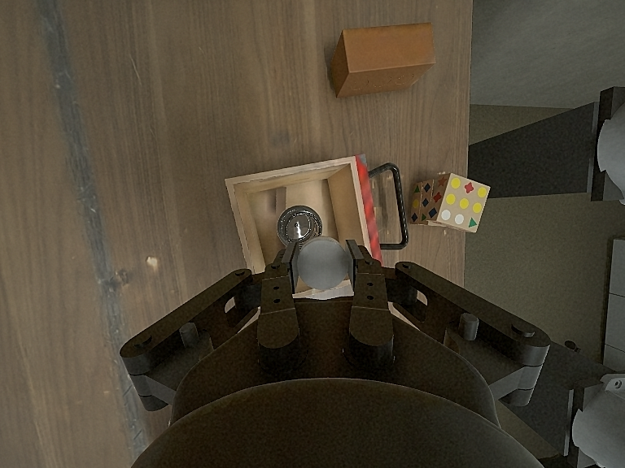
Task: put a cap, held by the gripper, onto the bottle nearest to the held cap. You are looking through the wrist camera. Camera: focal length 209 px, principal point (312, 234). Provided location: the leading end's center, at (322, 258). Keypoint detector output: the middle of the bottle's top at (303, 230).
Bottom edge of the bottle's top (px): (303, 249)
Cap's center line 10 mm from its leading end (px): (322, 262)
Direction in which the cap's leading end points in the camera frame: [0.04, -0.12, 0.99]
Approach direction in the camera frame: [-0.16, -0.10, 0.98]

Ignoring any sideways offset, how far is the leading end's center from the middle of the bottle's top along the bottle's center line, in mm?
Unclear from nearly end-on: probably 15 to 34 mm. A look from the side would settle it.
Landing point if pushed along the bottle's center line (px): (316, 252)
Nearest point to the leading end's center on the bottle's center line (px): (307, 233)

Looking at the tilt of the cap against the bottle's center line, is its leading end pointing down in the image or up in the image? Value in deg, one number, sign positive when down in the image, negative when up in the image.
-1

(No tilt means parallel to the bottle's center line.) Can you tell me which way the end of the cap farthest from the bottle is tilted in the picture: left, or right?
Left

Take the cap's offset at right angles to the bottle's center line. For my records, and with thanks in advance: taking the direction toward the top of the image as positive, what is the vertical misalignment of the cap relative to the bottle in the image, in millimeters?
-20 mm

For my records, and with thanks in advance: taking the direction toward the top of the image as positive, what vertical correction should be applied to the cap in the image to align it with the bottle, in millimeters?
+20 mm

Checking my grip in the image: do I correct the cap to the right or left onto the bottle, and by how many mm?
Left, 11 mm

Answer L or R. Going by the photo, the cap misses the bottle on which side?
R
